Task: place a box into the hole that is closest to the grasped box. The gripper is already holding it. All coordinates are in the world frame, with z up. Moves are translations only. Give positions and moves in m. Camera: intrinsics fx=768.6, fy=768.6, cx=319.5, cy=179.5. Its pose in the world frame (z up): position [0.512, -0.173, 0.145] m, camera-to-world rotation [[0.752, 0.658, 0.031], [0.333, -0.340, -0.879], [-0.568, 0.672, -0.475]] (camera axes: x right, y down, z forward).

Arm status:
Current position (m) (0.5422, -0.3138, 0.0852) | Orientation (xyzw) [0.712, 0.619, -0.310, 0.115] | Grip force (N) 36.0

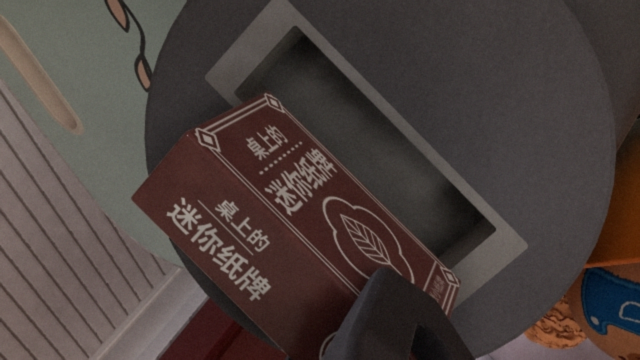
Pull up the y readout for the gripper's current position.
-0.3138 m
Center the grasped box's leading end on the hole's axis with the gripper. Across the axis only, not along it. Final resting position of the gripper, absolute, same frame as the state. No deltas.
(0.5383, -0.3047, 0.0768)
